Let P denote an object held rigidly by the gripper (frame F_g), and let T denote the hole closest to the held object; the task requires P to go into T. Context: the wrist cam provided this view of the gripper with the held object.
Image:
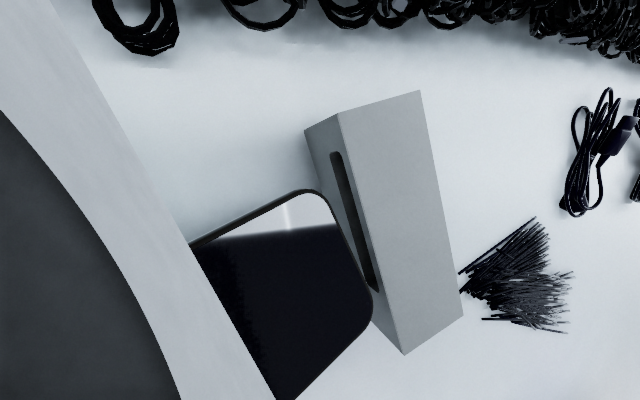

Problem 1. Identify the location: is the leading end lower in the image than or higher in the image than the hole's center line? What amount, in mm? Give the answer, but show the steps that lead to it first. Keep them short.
Leading end at (346, 248), hole at (355, 225)
Gap along the axis ≈ 9.3 mm
Pushed straight in, it lands at (363, 240)
Its miss has a component of 17.4 px down in the image
Scale that way ≈ 2.08 px/mm
Offset = 17.4 / 2.08 = 8.4 mm
=> 8.4 mm lower

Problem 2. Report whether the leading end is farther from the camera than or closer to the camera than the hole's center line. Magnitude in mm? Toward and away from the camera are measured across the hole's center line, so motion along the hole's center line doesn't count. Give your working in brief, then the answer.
Leading end at (346, 248), hole at (355, 225)
Gap along the axis ≈ 9.3 mm
Pushed straight in, it lands at (363, 240)
Its miss has a component of 0.7 px closer to the camera
Scale that way ≈ 0.78 px/mm
Offset = 0.7 / 0.78 = 0.9 mm
=> 0.9 mm closer

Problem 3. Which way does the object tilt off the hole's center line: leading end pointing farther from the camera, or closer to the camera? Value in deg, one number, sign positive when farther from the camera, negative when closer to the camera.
10

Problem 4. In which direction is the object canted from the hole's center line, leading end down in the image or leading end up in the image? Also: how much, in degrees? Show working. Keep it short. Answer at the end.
Leading end at (346, 248)
50 mm back along its center line: (251, 317)
If it were straight, that would be at (243, 297)
The difference has a component of 19.7 px down in the image
At about 2.62 px/mm, that's 19.7 / 2.62 = 7.5 mm
Its tail end leans asin(7.5 / 50) = 9° that way, so its leading end points up in the image
=> 9° up

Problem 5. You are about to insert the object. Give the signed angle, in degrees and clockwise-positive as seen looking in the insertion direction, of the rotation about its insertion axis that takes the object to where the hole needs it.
+8°
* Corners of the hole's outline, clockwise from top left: (328, 152), (340, 150), (380, 295), (366, 283)
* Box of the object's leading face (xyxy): [316, 192, 377, 302]
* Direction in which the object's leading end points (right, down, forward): [0.77, -0.43, 0.47]
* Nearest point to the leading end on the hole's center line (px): (338, 232)
